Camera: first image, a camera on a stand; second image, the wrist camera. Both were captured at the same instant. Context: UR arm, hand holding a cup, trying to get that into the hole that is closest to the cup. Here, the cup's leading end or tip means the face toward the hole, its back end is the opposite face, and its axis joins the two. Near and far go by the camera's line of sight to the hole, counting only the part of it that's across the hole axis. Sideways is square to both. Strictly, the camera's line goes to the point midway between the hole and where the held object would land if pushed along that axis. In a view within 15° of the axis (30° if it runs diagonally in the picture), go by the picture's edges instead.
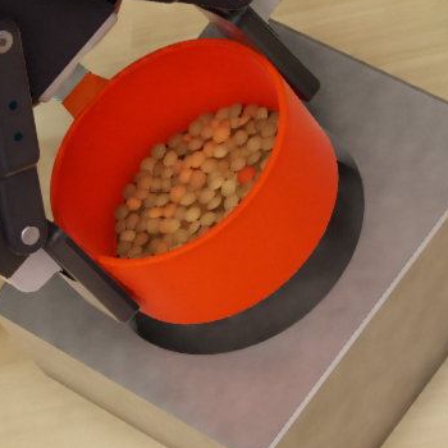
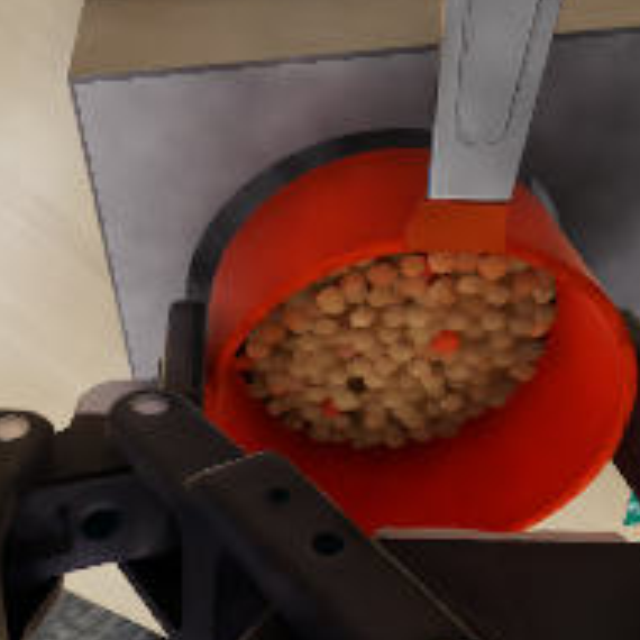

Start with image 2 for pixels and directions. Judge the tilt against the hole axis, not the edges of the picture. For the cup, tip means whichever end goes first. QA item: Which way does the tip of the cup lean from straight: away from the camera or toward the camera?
The tip leans 7° away from the camera.

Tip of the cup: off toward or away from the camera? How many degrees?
Away, 7°

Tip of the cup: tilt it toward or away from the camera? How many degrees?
Toward, 7°

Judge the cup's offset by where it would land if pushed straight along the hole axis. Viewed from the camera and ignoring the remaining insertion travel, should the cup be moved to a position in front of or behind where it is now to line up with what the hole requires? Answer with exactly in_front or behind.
behind

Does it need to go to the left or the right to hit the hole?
left

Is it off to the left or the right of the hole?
right
